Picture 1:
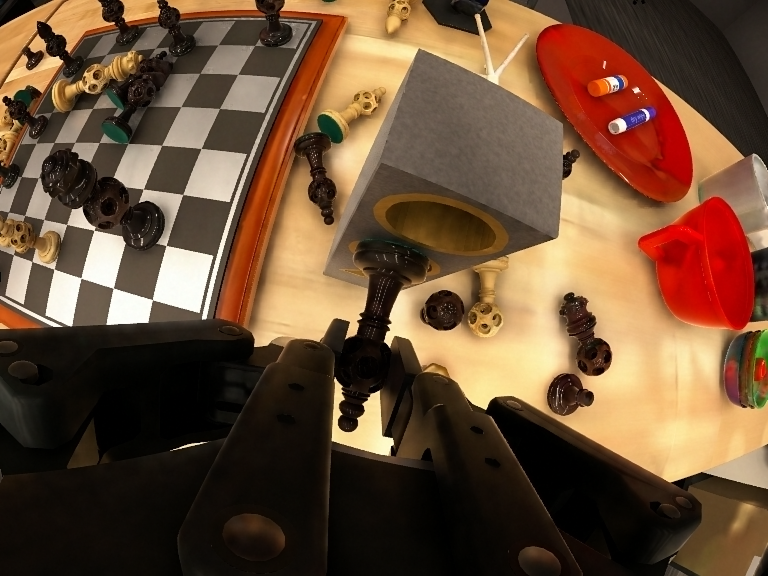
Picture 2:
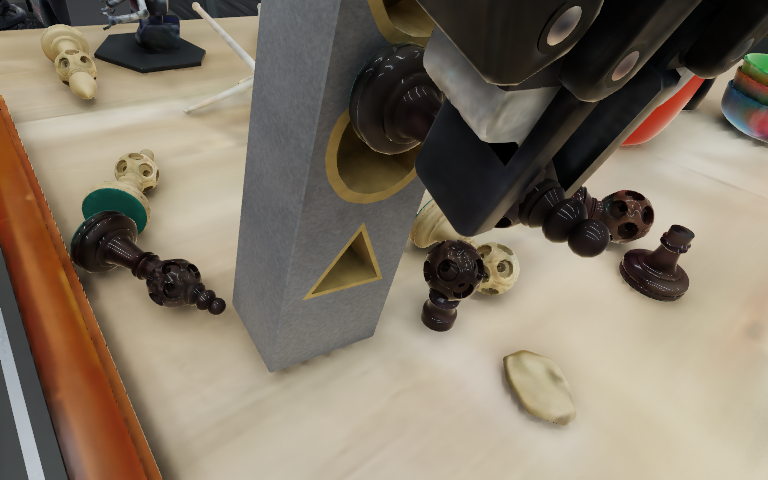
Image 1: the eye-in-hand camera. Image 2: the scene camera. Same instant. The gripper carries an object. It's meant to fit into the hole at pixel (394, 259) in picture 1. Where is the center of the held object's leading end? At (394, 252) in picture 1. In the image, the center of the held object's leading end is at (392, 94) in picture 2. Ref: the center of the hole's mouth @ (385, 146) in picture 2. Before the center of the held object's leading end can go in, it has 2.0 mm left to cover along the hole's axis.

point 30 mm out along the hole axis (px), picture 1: (375, 328)
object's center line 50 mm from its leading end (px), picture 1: (357, 384)
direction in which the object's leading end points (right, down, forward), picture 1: [0.27, -0.95, 0.16]
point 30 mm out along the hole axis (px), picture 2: (450, 201)
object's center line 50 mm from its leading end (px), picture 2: (529, 198)
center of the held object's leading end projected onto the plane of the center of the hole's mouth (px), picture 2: (388, 91)
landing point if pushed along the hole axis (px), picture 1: (395, 247)

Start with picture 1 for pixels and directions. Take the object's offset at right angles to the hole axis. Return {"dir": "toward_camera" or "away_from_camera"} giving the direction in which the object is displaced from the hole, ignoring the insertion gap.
{"dir": "toward_camera"}

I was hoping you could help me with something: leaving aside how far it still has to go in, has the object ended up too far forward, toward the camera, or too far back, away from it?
forward

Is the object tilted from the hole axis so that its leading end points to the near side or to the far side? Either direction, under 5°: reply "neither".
neither

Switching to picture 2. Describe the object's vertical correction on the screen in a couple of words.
Move it down

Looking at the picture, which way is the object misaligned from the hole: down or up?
Up
